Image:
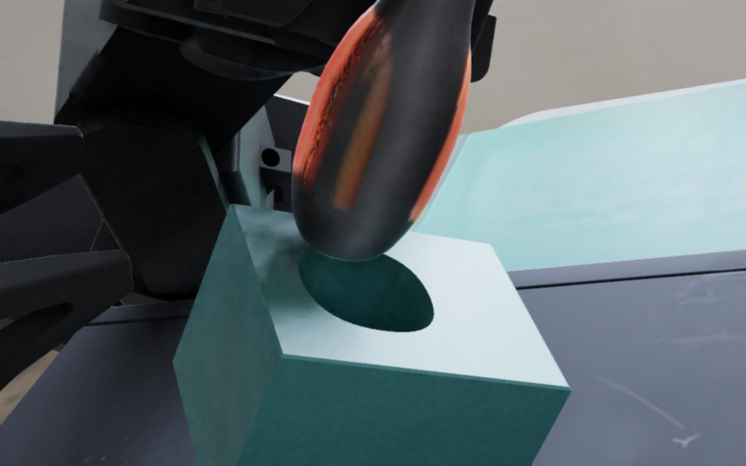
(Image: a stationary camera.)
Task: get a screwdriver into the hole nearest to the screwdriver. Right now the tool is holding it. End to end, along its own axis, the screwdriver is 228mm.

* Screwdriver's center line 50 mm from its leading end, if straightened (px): (412, 55)

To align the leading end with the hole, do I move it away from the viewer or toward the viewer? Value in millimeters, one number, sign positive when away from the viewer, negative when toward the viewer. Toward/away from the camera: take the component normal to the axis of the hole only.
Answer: -2.9
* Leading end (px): (333, 246)
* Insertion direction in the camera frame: [-0.34, 0.80, 0.49]

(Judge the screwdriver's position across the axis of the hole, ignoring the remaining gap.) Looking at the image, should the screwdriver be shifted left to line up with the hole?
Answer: No

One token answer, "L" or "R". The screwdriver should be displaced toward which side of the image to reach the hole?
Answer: R
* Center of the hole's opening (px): (365, 286)
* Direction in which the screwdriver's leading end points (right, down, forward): [-0.34, 0.86, 0.38]
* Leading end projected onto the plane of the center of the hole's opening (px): (326, 262)

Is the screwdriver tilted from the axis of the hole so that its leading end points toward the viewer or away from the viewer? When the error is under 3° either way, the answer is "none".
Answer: Toward

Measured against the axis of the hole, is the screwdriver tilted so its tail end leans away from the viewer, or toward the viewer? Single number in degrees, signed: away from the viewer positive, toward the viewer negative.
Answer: 7
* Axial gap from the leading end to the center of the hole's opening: 4.6 mm
